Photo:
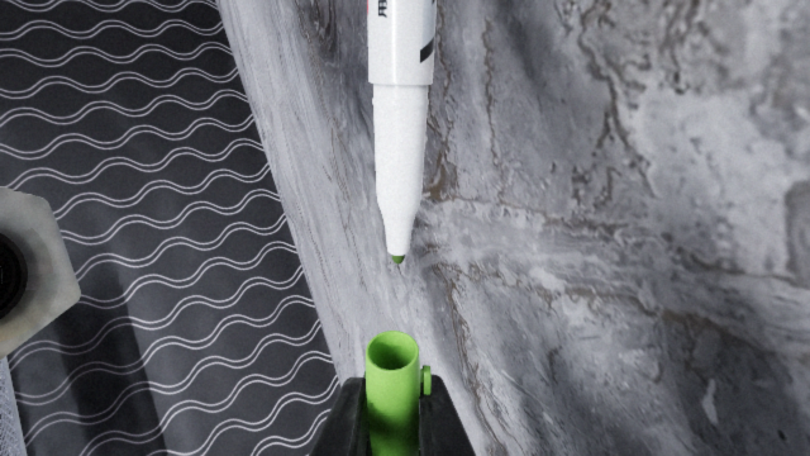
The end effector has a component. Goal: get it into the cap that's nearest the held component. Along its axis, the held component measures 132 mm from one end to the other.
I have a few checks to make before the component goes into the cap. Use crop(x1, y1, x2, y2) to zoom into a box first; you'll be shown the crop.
crop(220, 60, 590, 430)
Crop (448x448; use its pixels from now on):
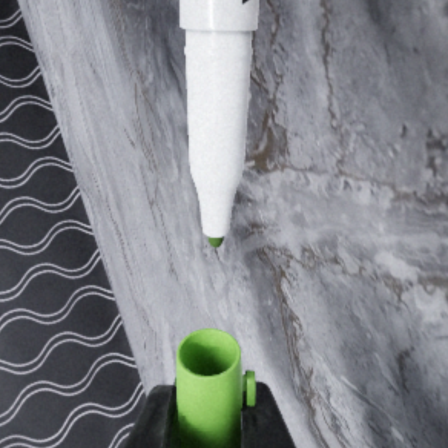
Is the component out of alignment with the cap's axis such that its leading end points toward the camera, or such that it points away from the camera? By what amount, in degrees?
toward, 8°
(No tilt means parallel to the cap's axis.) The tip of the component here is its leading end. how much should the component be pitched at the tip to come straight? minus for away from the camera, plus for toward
-8°
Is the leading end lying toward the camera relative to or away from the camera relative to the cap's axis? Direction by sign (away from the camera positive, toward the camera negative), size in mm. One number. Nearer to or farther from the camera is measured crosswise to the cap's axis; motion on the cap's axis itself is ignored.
4.6
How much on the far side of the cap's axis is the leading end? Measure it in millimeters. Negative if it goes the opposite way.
4.6
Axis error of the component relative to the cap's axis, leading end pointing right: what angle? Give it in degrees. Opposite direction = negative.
-2
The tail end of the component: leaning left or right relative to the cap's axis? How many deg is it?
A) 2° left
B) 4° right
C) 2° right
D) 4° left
C
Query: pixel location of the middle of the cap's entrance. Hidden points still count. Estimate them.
[208, 351]
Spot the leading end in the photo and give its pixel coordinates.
[215, 247]
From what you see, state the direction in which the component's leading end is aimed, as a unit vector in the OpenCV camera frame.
[-0.02, 0.91, 0.41]
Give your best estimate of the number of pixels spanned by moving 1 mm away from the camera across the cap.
4.7
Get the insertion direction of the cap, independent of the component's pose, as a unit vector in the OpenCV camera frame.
[0.00, 0.85, 0.53]
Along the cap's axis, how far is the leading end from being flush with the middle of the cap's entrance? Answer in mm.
18.5 mm
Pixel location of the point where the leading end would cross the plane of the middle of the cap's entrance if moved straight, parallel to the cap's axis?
[217, 331]
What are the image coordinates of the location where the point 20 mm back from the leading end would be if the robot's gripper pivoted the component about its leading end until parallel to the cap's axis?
[213, 128]
